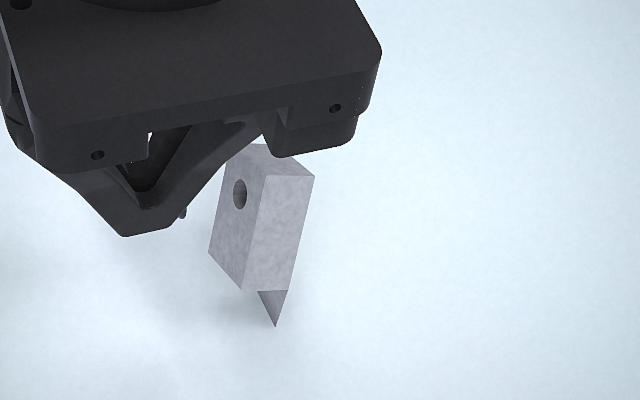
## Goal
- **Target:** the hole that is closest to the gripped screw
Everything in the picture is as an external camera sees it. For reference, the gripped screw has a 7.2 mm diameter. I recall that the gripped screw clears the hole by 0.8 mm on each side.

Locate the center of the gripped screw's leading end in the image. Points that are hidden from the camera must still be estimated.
(181, 206)

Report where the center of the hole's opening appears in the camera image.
(239, 194)

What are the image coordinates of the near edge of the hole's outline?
(247, 194)

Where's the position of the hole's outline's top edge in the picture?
(240, 178)

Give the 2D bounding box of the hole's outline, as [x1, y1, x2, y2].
[232, 179, 247, 209]

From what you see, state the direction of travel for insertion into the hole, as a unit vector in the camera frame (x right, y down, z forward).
[0.85, 0.00, 0.53]

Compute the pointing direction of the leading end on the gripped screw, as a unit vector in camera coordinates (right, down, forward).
[0.88, -0.08, 0.47]

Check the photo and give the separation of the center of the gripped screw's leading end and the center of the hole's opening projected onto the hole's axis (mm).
16.7

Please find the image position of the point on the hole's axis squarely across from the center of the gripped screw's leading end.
(185, 193)

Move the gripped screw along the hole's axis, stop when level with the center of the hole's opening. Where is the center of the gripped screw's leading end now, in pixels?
(235, 206)

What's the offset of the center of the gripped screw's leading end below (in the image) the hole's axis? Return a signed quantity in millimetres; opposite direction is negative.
3.4

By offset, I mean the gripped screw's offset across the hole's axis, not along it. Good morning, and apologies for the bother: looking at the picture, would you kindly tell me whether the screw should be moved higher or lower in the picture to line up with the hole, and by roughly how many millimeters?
Higher, by 3.4 mm

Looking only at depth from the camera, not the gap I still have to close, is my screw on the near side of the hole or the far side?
It's on the far side.

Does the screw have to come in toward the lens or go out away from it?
in

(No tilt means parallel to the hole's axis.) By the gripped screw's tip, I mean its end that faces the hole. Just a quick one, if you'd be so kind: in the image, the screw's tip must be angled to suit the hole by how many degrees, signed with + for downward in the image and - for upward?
+5°
